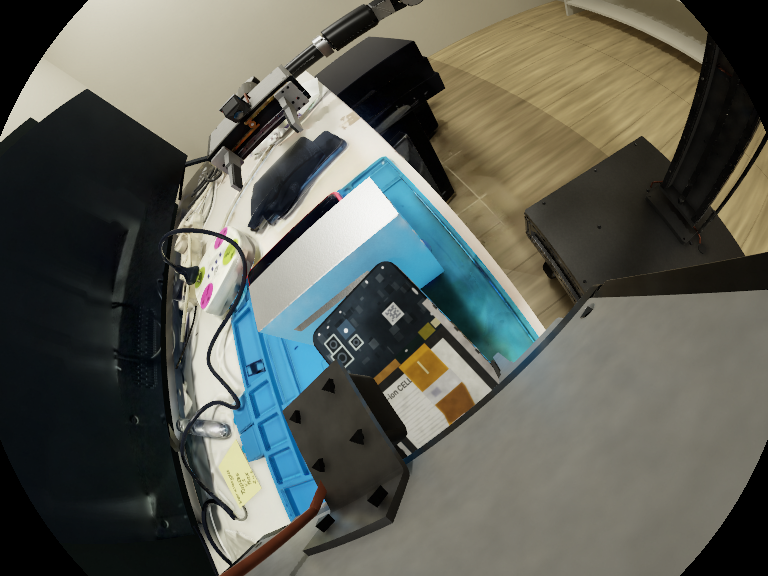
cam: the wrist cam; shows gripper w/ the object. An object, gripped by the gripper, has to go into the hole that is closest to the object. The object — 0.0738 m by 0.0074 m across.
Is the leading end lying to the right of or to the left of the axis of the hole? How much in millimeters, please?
Right, 10.8 mm

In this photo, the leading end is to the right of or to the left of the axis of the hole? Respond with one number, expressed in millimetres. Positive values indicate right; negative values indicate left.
+10.8

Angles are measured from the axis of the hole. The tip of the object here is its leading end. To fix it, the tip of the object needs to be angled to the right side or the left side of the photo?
It needs to be angled to the right side.

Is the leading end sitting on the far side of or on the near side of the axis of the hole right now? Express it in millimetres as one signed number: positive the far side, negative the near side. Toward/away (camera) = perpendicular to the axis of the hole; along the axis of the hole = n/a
-25.1

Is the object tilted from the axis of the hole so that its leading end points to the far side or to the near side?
Near side

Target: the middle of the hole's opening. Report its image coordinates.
(331, 303)

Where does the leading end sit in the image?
(346, 298)

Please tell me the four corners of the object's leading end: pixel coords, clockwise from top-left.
(380, 259), (384, 262), (317, 333), (311, 333)

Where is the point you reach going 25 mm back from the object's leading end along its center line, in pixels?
(372, 328)

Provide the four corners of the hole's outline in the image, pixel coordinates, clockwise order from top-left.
(293, 329), (367, 270), (373, 274), (301, 331)

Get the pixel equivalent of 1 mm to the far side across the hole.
0.7

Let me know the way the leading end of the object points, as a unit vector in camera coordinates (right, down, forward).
[-0.65, -0.69, 0.31]

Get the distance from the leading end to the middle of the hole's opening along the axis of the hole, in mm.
17.6 mm

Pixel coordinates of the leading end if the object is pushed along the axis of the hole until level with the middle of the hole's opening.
(337, 278)
